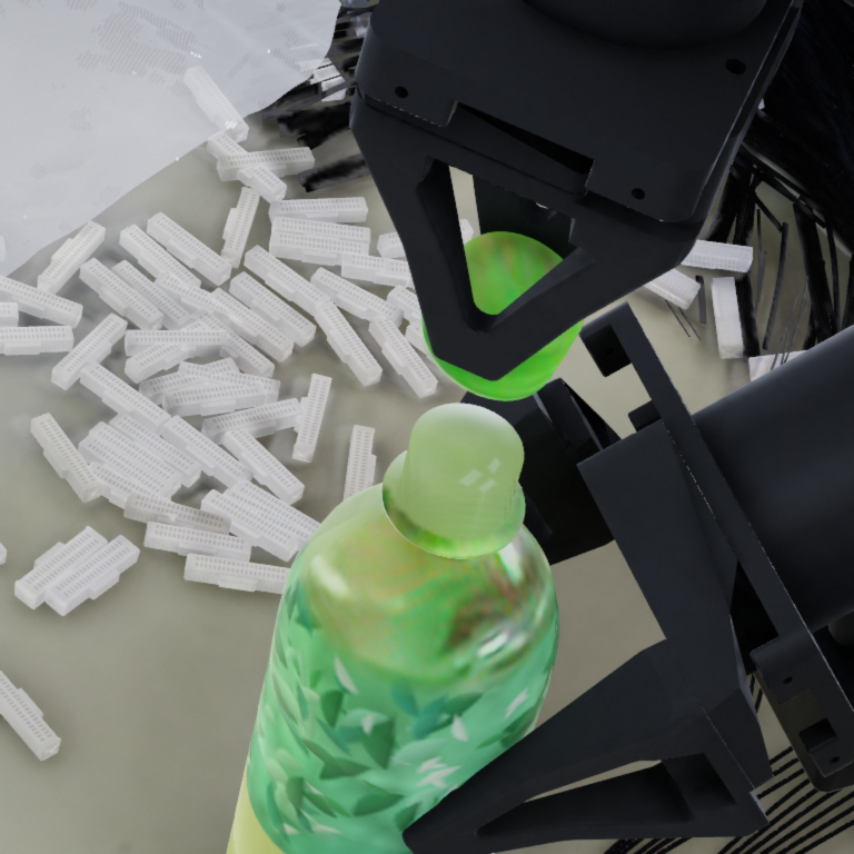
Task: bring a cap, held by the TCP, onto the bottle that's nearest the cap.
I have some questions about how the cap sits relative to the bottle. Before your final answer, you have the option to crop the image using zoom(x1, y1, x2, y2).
zoom(280, 190, 590, 500)
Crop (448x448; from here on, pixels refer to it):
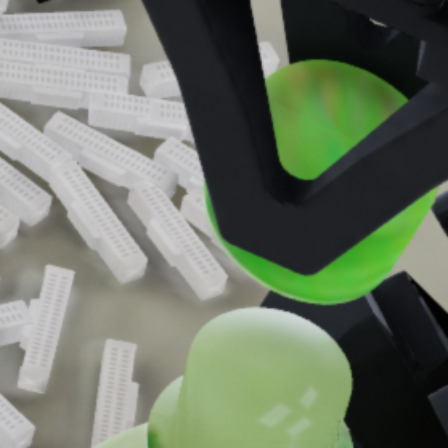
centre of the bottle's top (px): [270, 370]
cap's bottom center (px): [297, 219]
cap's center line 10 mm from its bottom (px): [326, 177]
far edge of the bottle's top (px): [287, 311]
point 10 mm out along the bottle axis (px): [283, 325]
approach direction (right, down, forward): [-0.18, 0.65, 0.74]
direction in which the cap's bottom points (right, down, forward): [-0.38, 0.56, 0.73]
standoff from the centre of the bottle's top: 24.4 mm
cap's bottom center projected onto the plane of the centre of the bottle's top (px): [265, 331]

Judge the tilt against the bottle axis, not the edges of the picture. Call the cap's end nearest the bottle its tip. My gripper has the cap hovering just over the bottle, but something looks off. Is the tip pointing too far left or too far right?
Too far left.

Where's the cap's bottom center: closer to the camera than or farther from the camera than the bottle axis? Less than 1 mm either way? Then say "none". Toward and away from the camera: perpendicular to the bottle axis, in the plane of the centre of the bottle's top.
farther

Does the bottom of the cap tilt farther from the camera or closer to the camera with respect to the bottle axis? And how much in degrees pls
1° farther
